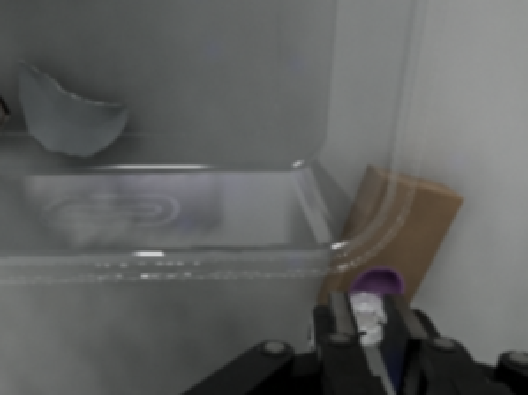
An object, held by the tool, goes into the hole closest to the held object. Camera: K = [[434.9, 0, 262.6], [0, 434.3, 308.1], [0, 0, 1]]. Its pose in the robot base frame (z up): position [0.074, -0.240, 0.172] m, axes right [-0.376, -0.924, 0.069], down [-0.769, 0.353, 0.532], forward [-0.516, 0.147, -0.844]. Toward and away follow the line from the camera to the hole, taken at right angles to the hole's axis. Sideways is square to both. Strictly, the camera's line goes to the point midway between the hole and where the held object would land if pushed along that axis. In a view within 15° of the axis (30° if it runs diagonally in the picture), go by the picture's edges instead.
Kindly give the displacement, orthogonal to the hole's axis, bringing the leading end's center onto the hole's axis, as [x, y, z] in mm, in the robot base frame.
[-5.1, -8.5, 0.0]
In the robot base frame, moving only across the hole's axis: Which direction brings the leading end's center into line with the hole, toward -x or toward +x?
-x
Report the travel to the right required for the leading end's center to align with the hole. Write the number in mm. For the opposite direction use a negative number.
8
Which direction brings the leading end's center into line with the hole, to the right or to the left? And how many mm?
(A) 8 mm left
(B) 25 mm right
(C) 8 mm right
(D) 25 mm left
C
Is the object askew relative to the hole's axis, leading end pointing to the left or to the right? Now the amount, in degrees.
Right, 12 degrees
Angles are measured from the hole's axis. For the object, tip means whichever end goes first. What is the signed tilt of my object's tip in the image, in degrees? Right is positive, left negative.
12°
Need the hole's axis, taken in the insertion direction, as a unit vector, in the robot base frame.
[0.00, 0.00, -1.00]
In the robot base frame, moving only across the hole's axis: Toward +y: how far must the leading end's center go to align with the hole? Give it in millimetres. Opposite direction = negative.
-8
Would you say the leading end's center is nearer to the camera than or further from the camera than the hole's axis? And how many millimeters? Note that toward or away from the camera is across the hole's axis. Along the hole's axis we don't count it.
Nearer, 6 mm
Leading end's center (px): (363, 309)
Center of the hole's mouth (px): (376, 291)
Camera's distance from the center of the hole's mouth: 18.8 cm
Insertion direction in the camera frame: [-0.07, -0.53, 0.84]
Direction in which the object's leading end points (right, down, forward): [0.14, -0.58, 0.80]
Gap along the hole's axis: 16 mm
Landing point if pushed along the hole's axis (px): (353, 289)
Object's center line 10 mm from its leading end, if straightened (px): (371, 324)
